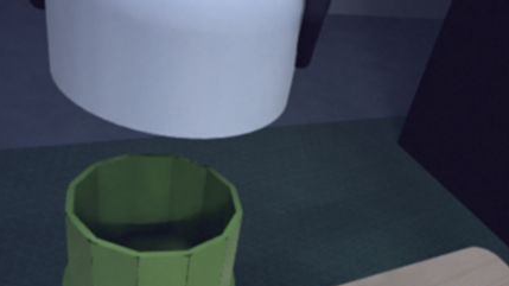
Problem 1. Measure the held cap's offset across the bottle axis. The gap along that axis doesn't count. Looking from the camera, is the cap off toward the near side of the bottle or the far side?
Far side
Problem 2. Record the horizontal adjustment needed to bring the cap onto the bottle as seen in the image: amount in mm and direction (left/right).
2.2 mm left
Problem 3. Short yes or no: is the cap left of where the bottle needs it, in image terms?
No
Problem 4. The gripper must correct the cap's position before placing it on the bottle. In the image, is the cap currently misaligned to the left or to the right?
To the right
